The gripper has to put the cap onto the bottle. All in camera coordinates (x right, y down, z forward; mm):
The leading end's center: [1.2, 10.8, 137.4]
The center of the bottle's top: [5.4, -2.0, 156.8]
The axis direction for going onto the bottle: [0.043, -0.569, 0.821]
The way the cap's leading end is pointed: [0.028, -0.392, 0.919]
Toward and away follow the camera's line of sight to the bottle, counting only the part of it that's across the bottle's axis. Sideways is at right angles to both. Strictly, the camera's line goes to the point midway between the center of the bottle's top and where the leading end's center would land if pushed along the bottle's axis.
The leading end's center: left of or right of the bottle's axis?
Left

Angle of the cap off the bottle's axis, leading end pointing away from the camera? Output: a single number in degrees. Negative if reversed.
12

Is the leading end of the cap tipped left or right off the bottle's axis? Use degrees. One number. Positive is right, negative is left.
-1
